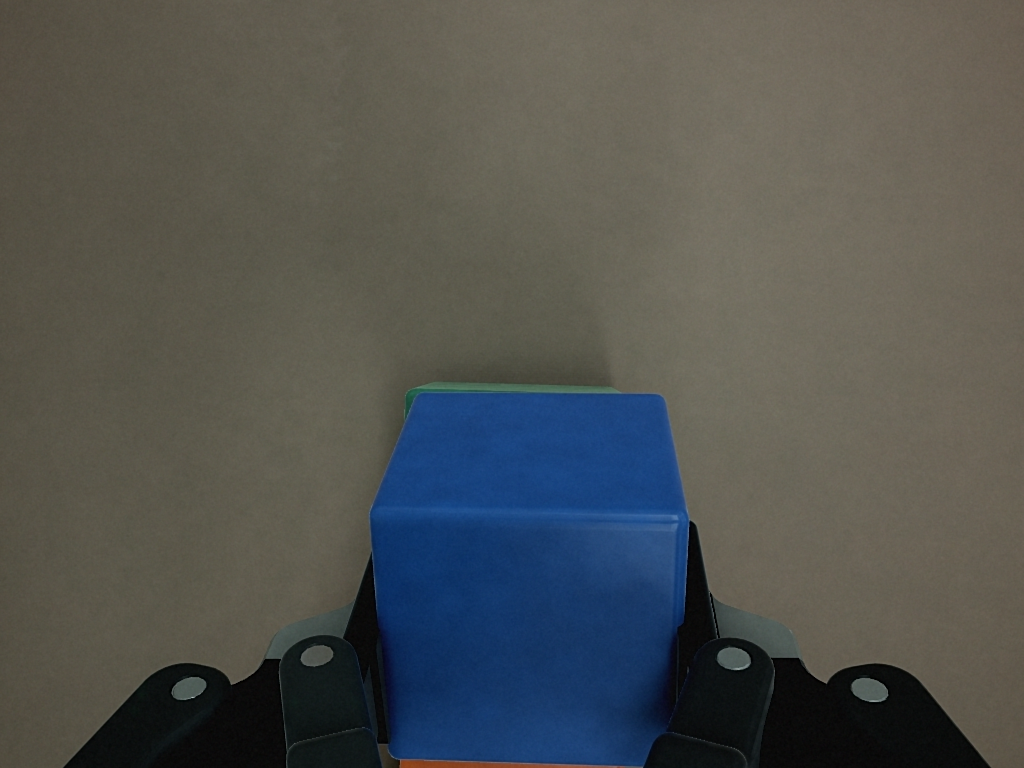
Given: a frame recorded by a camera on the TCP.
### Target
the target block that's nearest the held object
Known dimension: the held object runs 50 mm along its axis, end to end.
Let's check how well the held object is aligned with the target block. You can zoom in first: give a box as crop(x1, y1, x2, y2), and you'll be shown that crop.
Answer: crop(270, 260, 720, 710)
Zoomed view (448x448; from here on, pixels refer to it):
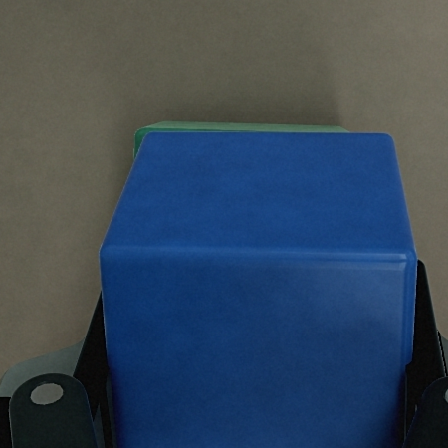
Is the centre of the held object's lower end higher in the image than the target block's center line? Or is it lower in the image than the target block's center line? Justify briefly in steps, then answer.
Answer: Leading end at (268, 239), target block at (243, 244)
Gap along the axis ≈ 10.2 mm
Pushed straight on, it lands at (268, 232)
Its miss has a component of 12.4 px up in the image
Scale that way ≈ 4.56 px/mm
Offset = 12.4 / 4.56 = 2.7 mm
Answer: Higher
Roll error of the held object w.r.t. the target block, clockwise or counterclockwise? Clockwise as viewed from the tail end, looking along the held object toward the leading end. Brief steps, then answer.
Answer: Across its leading end, its midline runs from (150, 238) to (388, 241)
Matched to the target block, that would run from (150, 235) to (388, 244)
So it's rolled about 2° counterclockwise
Answer: Counterclockwise
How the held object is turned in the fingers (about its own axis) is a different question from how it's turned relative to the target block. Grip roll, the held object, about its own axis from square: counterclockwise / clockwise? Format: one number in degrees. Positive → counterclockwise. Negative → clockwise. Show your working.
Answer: Across its leading end, its midline runs from (150, 238) to (388, 241)
Square in the fingers, that would run from (151, 240) to (388, 238)
So it's rolled about 1° clockwise
Answer: -1
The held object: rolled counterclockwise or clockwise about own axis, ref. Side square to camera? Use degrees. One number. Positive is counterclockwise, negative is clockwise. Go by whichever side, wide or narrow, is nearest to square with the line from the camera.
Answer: 4
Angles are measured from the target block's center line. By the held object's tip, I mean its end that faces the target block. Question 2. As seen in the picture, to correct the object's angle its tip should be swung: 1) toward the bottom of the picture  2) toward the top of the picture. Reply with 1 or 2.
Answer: 1
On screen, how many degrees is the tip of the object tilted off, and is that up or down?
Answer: 20°, up
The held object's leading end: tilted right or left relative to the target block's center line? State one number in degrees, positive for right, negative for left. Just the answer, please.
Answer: 2
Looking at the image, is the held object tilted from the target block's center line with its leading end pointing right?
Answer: Yes
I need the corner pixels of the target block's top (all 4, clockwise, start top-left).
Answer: (133, 128), (361, 134), (354, 361), (128, 353)
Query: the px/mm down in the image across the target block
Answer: 4.6
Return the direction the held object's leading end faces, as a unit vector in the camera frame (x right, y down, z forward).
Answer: [0.06, -0.37, 0.93]
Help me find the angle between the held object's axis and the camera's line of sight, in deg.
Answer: 28°
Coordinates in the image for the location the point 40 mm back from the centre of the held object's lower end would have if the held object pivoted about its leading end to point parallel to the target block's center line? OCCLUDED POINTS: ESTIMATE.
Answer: (269, 275)
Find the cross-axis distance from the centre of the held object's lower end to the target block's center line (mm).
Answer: 6.1 mm
